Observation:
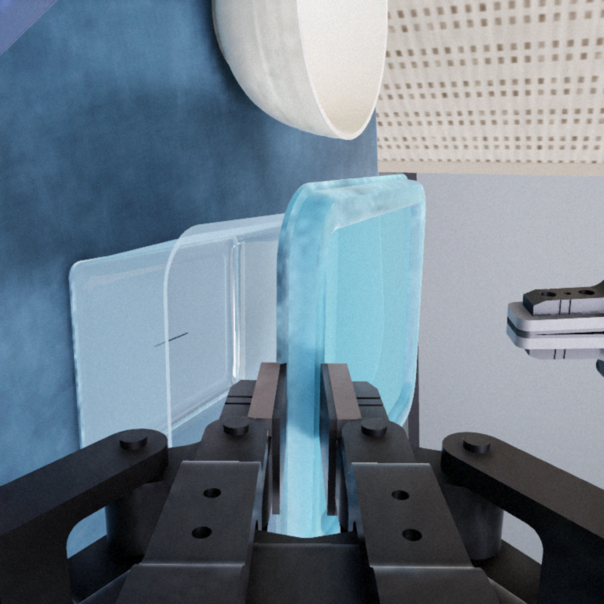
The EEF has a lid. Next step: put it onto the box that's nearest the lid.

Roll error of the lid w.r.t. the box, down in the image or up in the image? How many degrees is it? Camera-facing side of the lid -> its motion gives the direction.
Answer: Down, 1 degree

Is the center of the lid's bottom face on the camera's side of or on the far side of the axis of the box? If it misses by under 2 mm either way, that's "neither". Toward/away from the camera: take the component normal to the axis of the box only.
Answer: Camera's side

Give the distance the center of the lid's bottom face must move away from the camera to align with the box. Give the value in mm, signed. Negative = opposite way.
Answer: 5

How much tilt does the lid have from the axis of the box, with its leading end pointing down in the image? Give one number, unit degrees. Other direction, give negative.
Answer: 0

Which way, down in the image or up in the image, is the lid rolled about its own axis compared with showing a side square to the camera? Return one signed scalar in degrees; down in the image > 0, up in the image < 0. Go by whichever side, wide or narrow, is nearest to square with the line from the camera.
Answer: 17

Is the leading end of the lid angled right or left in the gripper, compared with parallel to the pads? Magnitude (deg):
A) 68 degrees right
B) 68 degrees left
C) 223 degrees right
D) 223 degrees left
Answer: B

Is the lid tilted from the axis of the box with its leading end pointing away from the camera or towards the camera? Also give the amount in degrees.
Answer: Towards, 1 degree

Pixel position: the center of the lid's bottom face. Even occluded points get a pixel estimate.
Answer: (358, 335)

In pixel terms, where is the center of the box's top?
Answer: (273, 354)

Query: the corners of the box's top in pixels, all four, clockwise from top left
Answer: (158, 228), (339, 205), (333, 420), (170, 586)

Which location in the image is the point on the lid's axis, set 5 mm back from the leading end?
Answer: (371, 337)

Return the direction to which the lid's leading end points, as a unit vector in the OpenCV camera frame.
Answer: [-0.93, -0.10, 0.37]

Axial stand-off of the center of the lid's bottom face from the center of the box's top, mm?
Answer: 36 mm

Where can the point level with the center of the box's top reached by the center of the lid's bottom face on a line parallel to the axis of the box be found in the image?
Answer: (272, 324)

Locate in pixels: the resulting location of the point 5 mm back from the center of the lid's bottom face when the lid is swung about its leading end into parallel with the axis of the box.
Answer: (371, 337)
